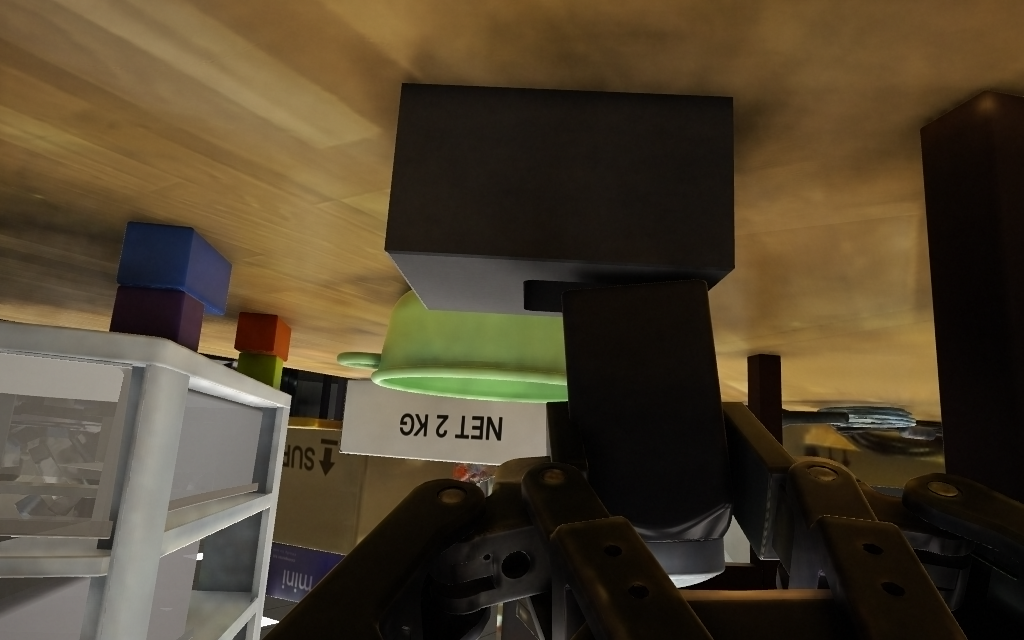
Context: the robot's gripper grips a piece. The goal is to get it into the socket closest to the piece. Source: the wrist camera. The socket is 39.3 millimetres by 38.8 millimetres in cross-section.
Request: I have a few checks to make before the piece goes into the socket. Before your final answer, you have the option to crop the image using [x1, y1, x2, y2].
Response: [440, 220, 860, 640]
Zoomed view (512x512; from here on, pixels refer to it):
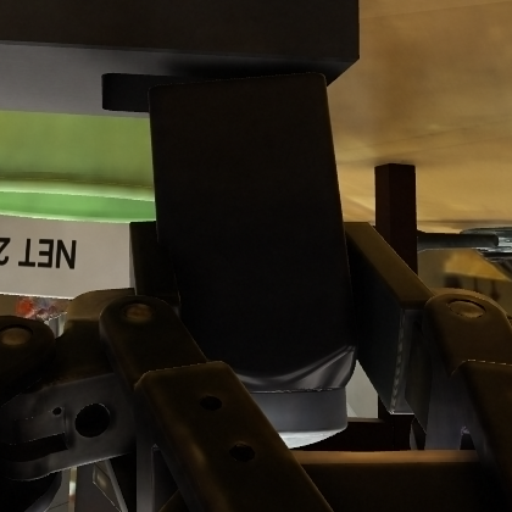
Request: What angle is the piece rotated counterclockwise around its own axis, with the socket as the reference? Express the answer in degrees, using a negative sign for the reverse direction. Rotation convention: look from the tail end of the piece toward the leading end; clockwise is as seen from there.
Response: 11
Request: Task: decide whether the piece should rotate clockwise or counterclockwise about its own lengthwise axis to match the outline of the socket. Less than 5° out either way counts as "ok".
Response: clockwise
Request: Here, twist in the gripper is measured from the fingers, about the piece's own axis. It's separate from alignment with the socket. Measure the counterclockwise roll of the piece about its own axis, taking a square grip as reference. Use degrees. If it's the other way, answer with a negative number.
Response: 11
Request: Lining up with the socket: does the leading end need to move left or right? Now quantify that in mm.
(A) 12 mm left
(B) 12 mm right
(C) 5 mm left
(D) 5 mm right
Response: A
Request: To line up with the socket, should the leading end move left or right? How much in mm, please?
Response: left, 12 mm
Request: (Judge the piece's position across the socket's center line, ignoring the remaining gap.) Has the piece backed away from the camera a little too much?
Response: No
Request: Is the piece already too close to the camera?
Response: Yes
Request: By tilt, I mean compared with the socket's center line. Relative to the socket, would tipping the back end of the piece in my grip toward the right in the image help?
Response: No
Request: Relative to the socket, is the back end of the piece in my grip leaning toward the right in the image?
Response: Yes
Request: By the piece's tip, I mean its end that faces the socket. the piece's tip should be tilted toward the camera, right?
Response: yes
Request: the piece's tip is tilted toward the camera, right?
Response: no
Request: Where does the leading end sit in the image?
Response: [236, 102]
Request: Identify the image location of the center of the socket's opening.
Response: [182, 97]
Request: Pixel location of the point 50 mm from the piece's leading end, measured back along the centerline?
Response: [253, 336]
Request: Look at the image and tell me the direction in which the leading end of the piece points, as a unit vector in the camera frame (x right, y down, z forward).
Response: [-0.02, -0.97, 0.26]
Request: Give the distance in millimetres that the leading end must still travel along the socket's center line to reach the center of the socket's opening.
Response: 4 mm
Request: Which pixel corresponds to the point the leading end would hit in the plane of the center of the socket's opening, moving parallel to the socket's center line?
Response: [236, 83]
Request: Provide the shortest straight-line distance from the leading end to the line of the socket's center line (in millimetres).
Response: 19 mm
